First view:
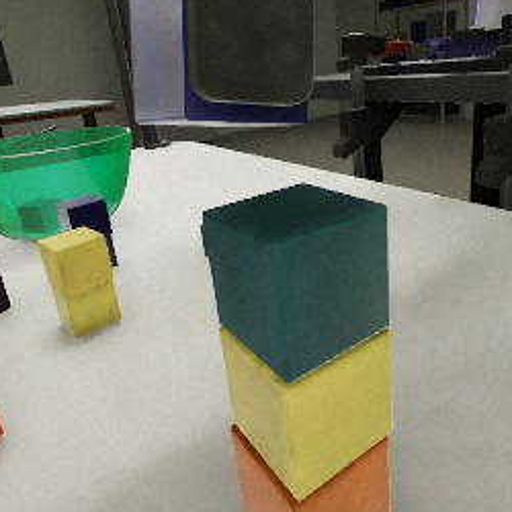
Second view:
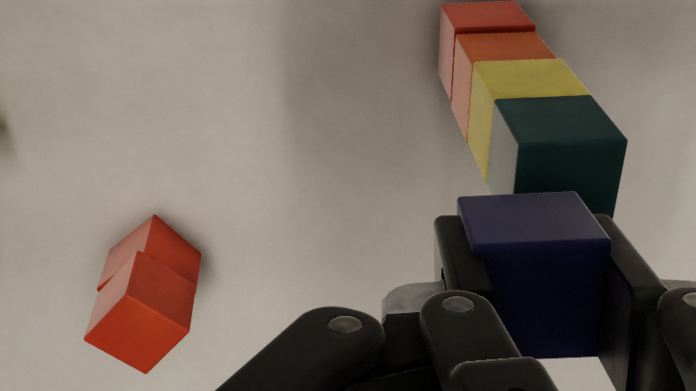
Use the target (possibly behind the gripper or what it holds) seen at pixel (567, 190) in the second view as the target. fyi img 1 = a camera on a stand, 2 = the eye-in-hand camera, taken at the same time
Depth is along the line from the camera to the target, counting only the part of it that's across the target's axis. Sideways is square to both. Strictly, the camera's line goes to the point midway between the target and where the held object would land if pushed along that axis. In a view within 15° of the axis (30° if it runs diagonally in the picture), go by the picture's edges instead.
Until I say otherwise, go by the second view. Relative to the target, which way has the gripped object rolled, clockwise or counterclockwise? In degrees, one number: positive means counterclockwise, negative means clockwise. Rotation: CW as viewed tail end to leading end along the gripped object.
2
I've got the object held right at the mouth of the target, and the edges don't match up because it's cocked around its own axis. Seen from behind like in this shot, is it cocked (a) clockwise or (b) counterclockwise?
b
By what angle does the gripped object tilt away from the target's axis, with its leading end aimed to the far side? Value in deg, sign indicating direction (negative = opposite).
11
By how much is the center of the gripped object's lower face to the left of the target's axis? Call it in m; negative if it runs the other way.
0.0161
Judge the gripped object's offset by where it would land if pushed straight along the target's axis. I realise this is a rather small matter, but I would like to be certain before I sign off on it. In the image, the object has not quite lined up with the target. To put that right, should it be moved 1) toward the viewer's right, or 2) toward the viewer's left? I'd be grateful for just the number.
1
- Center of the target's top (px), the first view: (290, 207)
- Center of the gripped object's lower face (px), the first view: (219, 124)
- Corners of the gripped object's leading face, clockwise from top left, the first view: (133, 124), (186, 120), (309, 124), (240, 127)
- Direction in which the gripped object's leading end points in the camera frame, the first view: [-0.01, 0.99, 0.15]
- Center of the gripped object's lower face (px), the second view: (515, 246)
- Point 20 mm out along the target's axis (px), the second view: (596, 238)
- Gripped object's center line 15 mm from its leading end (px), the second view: (529, 278)
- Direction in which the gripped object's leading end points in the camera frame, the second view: [0.01, -0.36, 0.93]
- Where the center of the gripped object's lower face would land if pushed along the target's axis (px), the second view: (498, 209)
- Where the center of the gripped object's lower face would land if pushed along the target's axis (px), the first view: (229, 196)
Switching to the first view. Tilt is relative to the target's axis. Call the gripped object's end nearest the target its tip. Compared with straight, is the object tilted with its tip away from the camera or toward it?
It's tilted with its tip toward the camera.
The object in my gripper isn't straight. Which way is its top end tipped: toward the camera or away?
Away from the camera.
